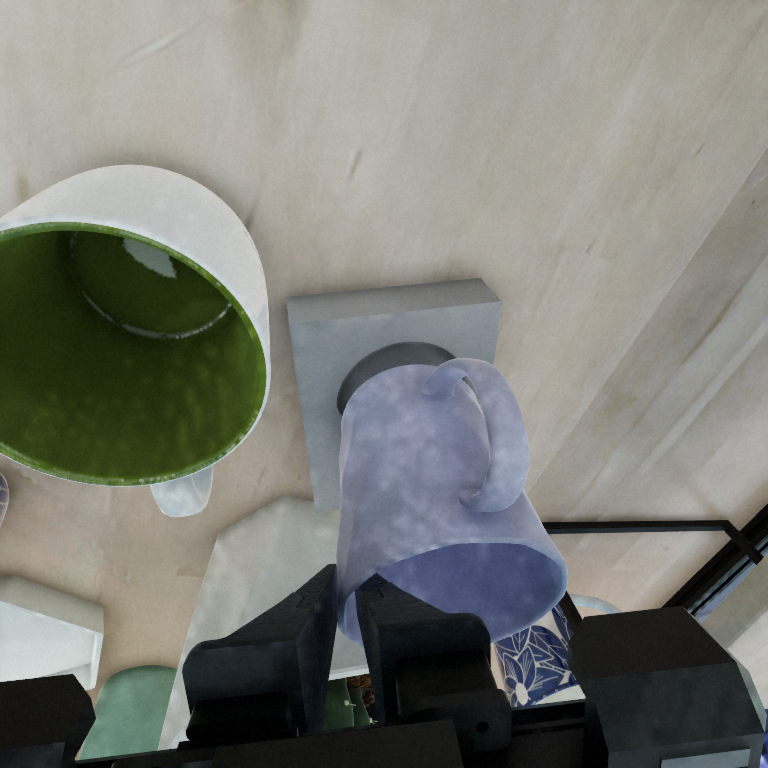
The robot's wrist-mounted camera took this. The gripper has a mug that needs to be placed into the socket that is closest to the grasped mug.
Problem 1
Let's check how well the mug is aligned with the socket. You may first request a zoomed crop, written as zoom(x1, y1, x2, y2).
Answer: zoom(180, 220, 650, 690)
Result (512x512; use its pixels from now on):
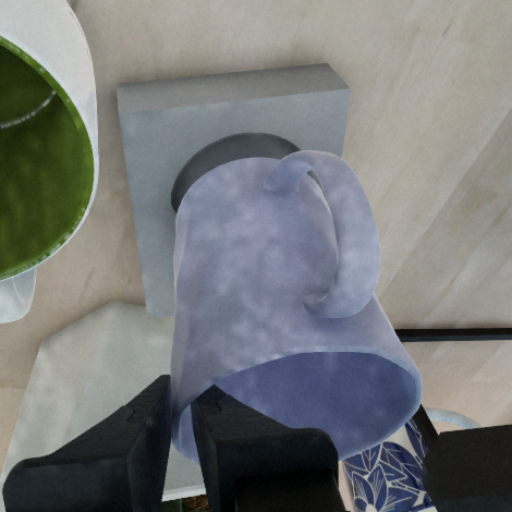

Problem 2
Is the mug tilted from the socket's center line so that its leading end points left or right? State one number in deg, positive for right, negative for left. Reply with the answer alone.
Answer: 6

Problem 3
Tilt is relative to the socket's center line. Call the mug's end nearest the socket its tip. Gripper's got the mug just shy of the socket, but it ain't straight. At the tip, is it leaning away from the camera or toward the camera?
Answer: Toward

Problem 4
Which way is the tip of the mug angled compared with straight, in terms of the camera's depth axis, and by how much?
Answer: Toward the camera, 4°

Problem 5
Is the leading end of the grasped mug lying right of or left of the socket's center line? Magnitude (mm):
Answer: left, 0.4 mm

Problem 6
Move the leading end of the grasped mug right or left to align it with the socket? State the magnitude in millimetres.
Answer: right, 0.4 mm

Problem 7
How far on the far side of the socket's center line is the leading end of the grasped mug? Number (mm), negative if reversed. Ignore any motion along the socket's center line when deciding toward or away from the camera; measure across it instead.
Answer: 0.8

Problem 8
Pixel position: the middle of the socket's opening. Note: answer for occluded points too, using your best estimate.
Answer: (243, 196)

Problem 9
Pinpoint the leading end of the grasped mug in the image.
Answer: (249, 213)

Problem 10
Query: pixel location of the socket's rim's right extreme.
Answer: (312, 170)

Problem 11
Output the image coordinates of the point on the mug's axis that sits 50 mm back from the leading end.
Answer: (269, 298)

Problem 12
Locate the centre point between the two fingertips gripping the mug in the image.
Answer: (180, 379)

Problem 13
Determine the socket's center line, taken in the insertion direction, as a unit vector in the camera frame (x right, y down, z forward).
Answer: [-0.20, -0.56, 0.81]

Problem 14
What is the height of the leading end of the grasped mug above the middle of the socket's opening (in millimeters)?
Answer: 12.8 mm

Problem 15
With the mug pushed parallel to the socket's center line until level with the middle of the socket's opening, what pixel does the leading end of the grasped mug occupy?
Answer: (243, 198)

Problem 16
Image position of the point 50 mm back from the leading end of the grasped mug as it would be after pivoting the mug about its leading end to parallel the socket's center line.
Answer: (279, 290)
